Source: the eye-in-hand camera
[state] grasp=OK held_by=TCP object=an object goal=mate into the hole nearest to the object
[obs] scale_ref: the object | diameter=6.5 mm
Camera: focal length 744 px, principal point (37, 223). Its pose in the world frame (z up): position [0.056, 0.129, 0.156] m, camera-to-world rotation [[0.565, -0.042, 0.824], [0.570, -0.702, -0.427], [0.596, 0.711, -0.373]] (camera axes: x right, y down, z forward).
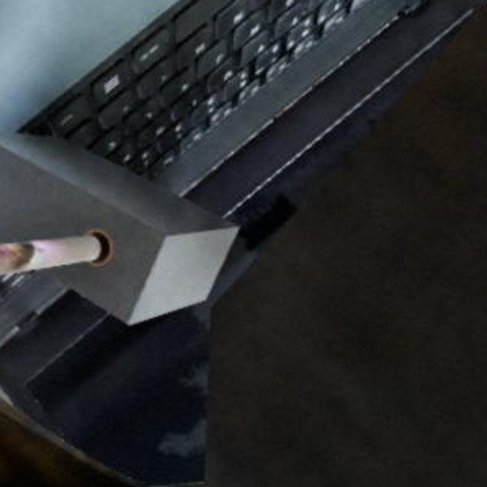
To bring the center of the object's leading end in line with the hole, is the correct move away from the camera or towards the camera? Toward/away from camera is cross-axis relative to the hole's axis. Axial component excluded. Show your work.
Leading end at (91, 247), hole at (96, 247)
Gap along the axis ≈ 12.1 mm
Pushed straight in, it lands at (114, 244)
Its miss has a component of 18.1 px towards the camera
Scale that way ≈ 3.15 px/mm
Offset = 18.1 / 3.15 = 5.7 mm
Answer: Away
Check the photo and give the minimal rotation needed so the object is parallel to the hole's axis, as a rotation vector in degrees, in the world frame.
[0, 0, 1]
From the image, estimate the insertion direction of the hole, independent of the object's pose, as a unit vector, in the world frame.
[1.00, 0.00, 0.00]
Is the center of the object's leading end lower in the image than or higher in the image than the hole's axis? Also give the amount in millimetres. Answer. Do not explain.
Higher, 0.2 mm
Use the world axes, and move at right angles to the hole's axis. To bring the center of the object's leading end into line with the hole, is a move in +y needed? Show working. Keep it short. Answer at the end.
Move down in the image ≈ 0.2 mm, along [0.00, -0.60, 0.80]
Move away from the camera ≈ 5.7 mm, along [0.00, -0.80, -0.60]
y: 0.2 × -0.6 + 5.7 × -0.8 = -4.7 mm
Answer: No
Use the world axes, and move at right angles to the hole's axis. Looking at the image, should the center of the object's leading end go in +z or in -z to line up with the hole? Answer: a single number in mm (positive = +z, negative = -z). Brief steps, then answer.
Move down in the image ≈ 0.2 mm, along [0.00, -0.60, 0.80]
Move away from the camera ≈ 5.7 mm, along [0.00, -0.80, -0.60]
z: 0.2 × 0.8 + 5.7 × -0.6 = -3.3 mm
Answer: -3.3
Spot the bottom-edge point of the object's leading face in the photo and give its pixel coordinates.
(93, 260)
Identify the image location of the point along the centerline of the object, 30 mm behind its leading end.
(26, 256)
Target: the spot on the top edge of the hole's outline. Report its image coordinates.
(94, 232)
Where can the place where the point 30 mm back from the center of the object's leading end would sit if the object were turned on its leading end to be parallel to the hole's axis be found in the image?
(25, 256)
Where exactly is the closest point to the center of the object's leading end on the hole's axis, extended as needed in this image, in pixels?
(73, 250)
